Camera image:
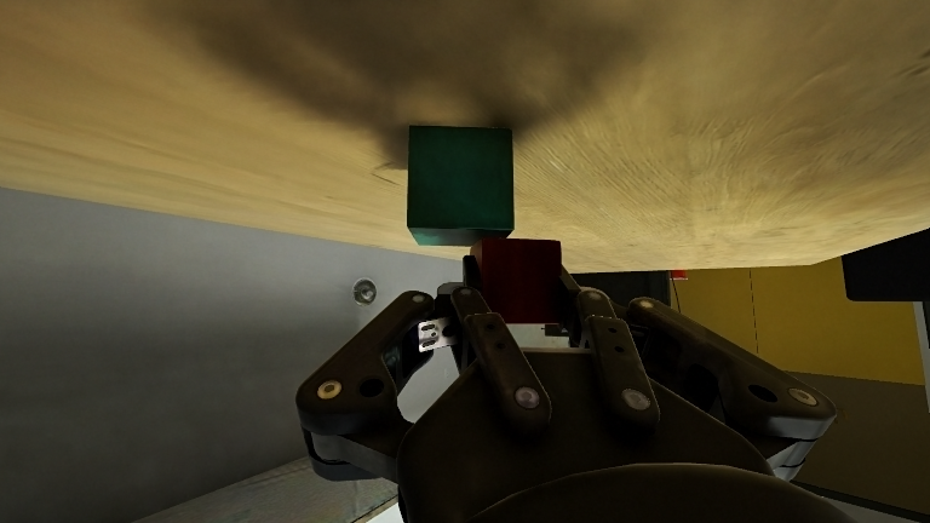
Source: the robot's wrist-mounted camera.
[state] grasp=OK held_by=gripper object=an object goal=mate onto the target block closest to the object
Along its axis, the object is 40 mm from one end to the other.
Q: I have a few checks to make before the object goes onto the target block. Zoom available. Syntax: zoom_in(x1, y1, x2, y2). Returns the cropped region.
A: zoom_in(270, 30, 720, 480)
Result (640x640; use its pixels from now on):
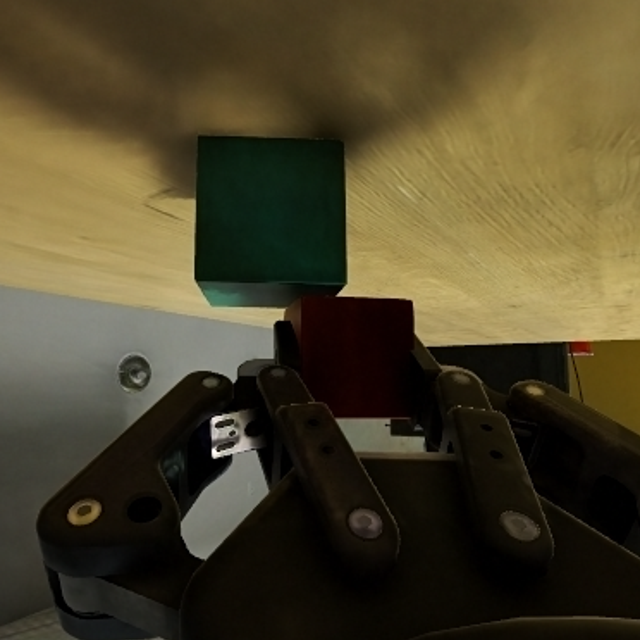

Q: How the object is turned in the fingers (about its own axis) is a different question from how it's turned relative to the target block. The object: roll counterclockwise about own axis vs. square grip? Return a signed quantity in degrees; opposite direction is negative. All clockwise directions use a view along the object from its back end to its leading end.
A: -6

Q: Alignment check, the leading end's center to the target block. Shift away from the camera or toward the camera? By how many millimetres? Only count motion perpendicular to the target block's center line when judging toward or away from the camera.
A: Unclear from this view: somewhere between 3.0 mm toward and 11.0 mm away. A closer look or another angle would help.
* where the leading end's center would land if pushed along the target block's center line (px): (342, 297)
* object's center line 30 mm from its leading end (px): (342, 386)
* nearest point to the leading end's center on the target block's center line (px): (269, 305)
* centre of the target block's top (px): (269, 298)
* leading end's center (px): (342, 304)

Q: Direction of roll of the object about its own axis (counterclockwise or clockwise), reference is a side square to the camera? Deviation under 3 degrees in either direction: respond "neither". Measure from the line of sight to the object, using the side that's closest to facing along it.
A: clockwise
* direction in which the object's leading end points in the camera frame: [0.01, -0.99, 0.10]

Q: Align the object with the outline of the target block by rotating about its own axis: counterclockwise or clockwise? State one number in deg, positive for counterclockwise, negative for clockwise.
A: 5
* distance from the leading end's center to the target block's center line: 27.2 mm
